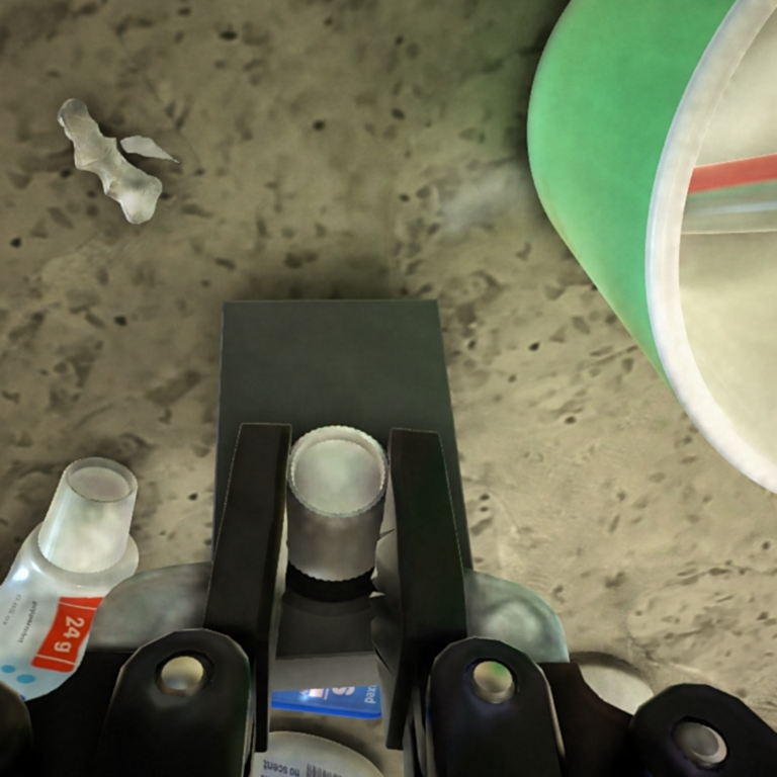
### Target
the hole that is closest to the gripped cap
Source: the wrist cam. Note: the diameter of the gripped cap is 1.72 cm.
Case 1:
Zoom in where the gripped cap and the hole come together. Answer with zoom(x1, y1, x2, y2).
zoom(180, 420, 460, 700)
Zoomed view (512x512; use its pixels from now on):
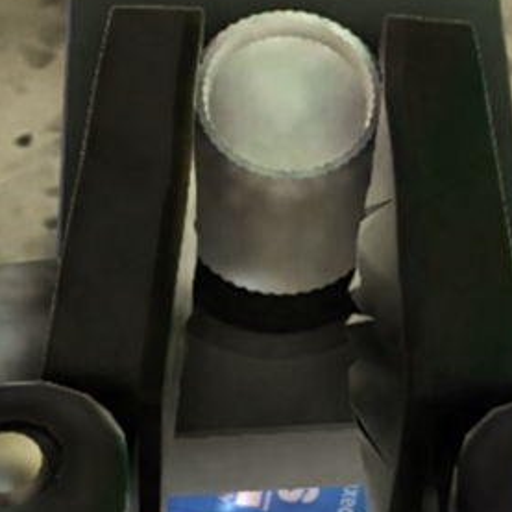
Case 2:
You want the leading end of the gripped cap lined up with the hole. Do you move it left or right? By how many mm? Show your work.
Leading end at (281,199), hole at (278,216)
Gap along the axis ≈ 3.1 mm
Pushed straight in, it lands at (280,213)
Its miss has a component of 1.3 px right
Scale that way ≈ 11.82 px/mm
Offset = 1.3 / 11.82 = 0.1 mm
Final answer: Left, 0.1 mm
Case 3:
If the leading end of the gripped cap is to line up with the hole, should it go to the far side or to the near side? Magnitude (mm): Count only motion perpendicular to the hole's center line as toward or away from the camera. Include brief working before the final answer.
Leading end at (281,199), hole at (278,216)
Gap along the axis ≈ 3.1 mm
Pushed straight in, it lands at (280,213)
Its miss has a component of 3.4 px to the far side
Scale that way ≈ 11.18 px/mm
Offset = 3.4 / 11.18 = 0.3 mm
Final answer: Near side, 0.3 mm
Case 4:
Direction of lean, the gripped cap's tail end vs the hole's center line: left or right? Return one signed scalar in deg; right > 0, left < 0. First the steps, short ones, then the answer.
Leading end at (281,199)
10 mm back along its center line: (286,142)
If it were straight, that would be at (284,150)
The difference has a component of 1.1 px right
At about 12.94 px/mm, that's 1.1 / 12.94 = 0.1 mm
Its tail end leans asin(0.1 / 10) = 1° that way, so its leading end points left
Final answer: 1
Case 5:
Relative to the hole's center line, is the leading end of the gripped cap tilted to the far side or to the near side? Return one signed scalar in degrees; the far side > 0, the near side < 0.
-4
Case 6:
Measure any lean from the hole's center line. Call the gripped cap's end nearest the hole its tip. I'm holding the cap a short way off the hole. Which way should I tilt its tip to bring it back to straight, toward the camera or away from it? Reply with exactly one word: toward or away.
away
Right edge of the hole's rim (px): (398,223)
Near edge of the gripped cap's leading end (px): (275,298)
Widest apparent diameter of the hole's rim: 239 px
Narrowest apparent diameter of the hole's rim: 224 px
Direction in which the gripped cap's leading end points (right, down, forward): [-0.09, 0.59, 0.80]
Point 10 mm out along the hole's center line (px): (282,170)
